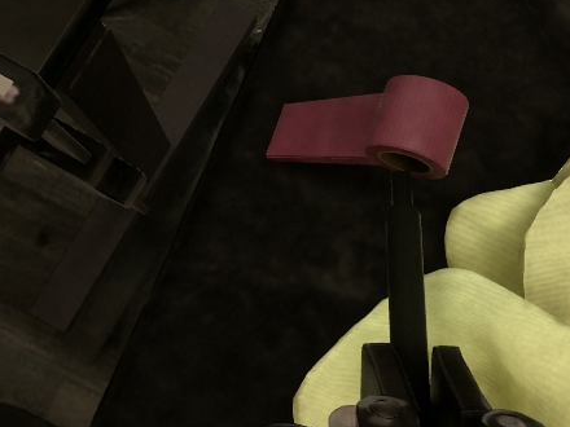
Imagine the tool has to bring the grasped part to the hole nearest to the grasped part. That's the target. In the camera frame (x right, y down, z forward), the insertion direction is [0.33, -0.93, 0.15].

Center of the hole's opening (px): (404, 162)
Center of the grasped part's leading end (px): (401, 174)
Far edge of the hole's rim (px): (402, 169)
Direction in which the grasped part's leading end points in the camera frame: [0.02, -0.94, 0.34]
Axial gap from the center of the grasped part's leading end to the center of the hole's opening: 0.25 cm
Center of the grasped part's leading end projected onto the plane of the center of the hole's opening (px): (403, 166)
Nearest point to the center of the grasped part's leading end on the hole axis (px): (402, 170)
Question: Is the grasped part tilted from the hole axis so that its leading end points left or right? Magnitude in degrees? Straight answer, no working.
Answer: Left, 19 deg
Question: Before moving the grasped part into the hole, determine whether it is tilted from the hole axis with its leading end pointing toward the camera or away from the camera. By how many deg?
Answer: Away, 10 deg
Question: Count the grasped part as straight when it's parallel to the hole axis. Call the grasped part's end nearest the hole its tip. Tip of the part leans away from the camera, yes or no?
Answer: Yes
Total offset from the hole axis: 0.40 cm
